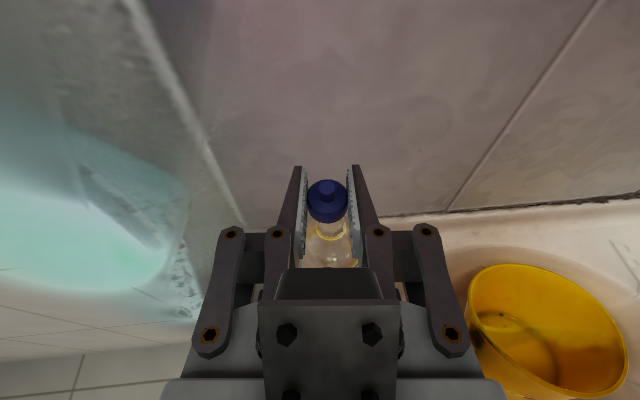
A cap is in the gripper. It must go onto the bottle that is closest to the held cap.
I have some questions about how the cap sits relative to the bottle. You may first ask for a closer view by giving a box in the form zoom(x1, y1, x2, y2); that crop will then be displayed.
zoom(250, 150, 360, 260)
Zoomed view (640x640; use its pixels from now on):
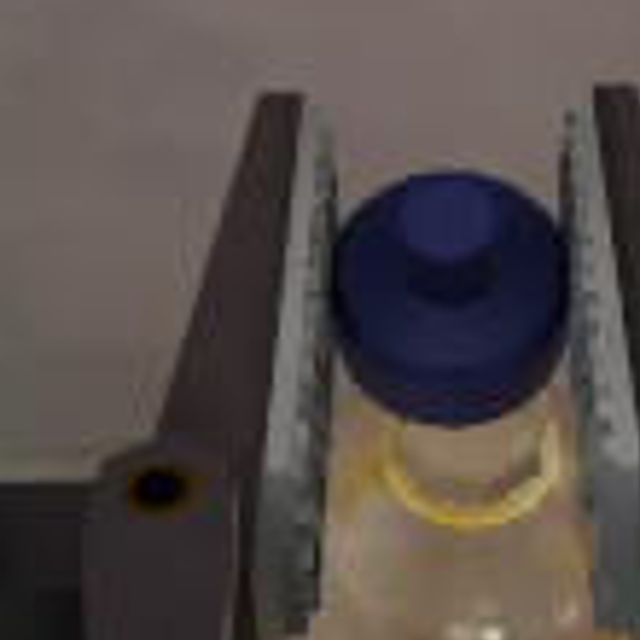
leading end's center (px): x=451, y=319
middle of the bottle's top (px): x=470, y=410
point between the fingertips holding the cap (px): x=449, y=195
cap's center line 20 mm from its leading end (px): x=448, y=228
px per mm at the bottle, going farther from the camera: 7.3
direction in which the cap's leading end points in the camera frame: [0.04, 0.45, 0.89]
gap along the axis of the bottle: 25.9 mm
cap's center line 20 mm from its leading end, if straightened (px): x=451, y=209
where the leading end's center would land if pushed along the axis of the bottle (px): x=451, y=433

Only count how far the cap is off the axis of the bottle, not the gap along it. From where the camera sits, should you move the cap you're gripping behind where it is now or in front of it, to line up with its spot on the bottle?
Behind

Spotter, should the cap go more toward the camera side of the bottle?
No

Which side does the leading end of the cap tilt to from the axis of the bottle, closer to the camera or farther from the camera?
farther

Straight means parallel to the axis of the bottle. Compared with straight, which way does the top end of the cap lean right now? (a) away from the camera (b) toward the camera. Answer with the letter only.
b
